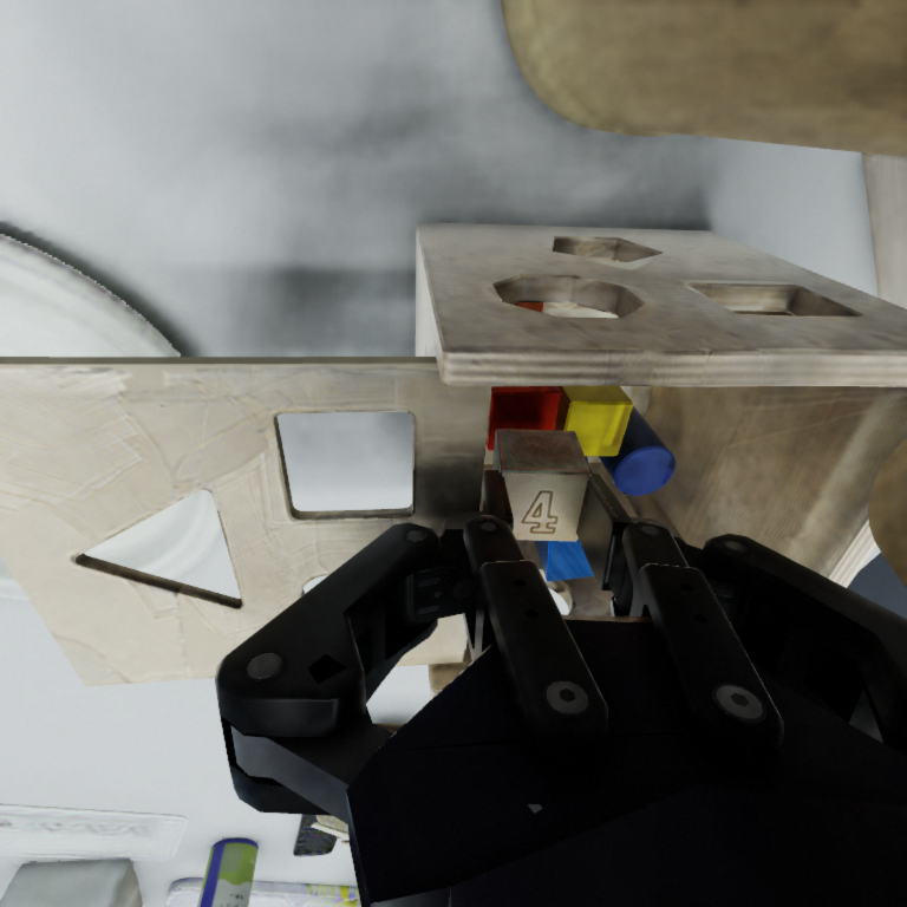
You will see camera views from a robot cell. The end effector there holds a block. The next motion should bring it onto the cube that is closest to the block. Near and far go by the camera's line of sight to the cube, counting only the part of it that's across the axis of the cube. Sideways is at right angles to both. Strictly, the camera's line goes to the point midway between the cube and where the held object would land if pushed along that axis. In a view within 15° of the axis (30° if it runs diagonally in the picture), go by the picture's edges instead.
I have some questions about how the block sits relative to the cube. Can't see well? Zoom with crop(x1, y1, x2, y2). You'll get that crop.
crop(460, 350, 650, 540)
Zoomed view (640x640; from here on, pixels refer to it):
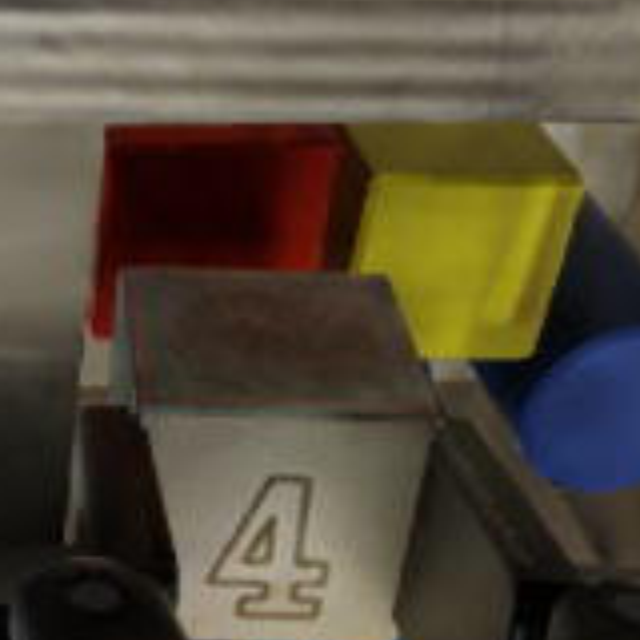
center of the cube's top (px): (213,245)
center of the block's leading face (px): (239,379)
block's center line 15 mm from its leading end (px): (256,458)
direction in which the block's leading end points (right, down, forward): [0.01, -0.54, 0.84]
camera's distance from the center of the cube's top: 21.4 cm
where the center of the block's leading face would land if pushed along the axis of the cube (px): (190,255)
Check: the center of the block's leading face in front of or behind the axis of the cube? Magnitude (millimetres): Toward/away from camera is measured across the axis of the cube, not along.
0 mm
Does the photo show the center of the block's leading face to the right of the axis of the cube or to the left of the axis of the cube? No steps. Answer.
left
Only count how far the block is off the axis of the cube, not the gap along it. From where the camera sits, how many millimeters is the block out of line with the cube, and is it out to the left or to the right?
3 mm, to the left
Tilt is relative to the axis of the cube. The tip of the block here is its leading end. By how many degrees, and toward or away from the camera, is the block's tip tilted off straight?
5 degrees, away from the camera.
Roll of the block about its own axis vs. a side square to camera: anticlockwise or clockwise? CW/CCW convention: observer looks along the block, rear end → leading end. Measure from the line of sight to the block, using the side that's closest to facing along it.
clockwise
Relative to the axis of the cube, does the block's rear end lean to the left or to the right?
left
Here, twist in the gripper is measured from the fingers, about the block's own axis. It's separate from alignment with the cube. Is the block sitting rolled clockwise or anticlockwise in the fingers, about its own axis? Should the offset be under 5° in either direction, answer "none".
none
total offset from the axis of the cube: 3 mm
